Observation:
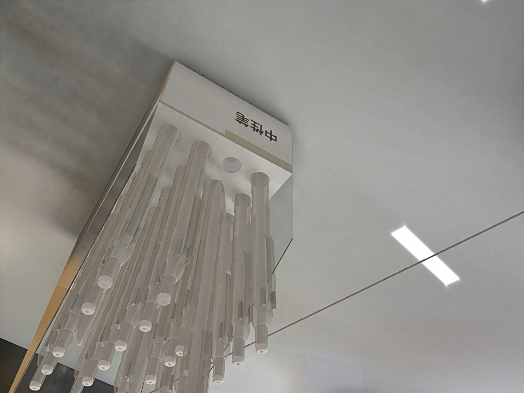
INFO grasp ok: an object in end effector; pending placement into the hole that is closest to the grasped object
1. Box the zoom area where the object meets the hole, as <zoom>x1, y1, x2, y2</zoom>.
<zoom>180, 120, 280, 220</zoom>
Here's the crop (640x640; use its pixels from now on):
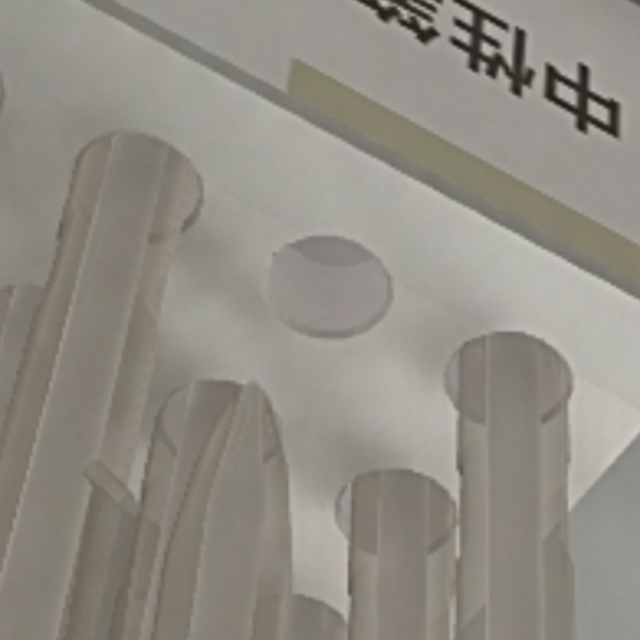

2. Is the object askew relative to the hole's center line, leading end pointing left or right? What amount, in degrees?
Left, 1°

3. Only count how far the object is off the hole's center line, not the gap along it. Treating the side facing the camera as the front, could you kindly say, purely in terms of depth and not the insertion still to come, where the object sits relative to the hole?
In front of it

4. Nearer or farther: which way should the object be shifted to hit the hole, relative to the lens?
Farther

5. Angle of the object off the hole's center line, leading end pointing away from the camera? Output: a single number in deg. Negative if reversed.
0

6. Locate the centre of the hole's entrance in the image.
[326, 287]

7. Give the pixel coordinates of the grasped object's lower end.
[252, 382]

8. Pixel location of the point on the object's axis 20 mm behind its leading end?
[229, 567]

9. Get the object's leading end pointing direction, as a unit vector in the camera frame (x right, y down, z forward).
[0.01, -0.67, 0.75]

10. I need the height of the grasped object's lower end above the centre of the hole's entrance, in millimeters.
16.6 mm

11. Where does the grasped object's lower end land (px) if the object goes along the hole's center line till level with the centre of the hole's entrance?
[275, 246]
